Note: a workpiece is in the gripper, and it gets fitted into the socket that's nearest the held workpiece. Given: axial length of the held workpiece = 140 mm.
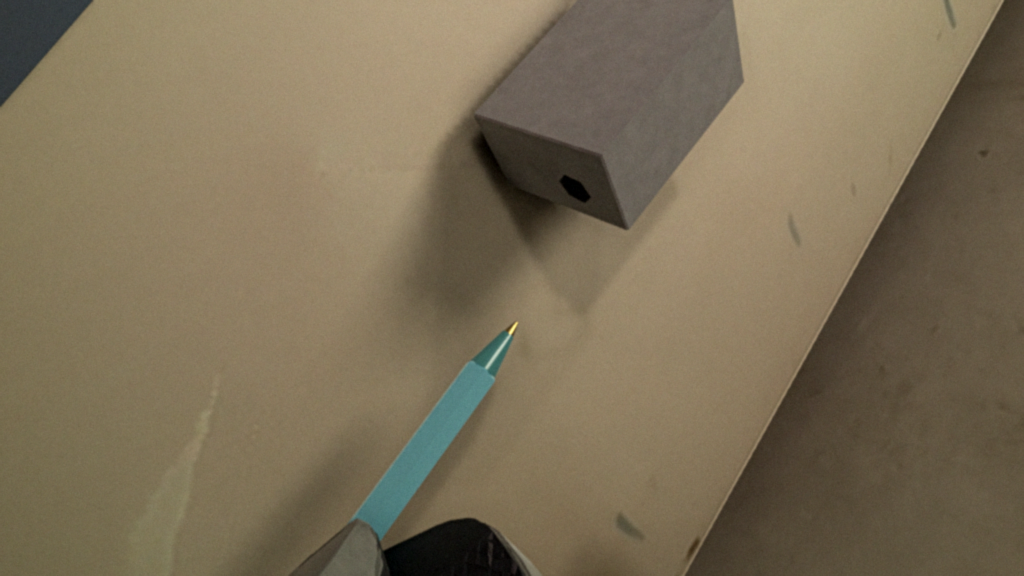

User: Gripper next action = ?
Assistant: Swing the workpiece's tail end 2.2 deg left and 4.0 deg to the far side, pivoting on its leading end. Move the workpiece 8.8 mm left and 4.0 mm to the near side. Then slide it straight in.

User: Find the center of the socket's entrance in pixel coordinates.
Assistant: [574, 189]

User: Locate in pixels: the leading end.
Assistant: [516, 322]

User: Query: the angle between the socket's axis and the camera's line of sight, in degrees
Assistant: 65.0

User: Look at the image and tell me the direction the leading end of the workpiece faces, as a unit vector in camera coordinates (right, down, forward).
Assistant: [0.56, -0.75, 0.34]

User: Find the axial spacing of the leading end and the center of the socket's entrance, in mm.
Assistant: 32.4

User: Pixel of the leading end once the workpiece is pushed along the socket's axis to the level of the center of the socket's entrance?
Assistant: [599, 218]

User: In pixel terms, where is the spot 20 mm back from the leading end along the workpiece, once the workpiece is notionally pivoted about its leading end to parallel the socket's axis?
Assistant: [460, 392]
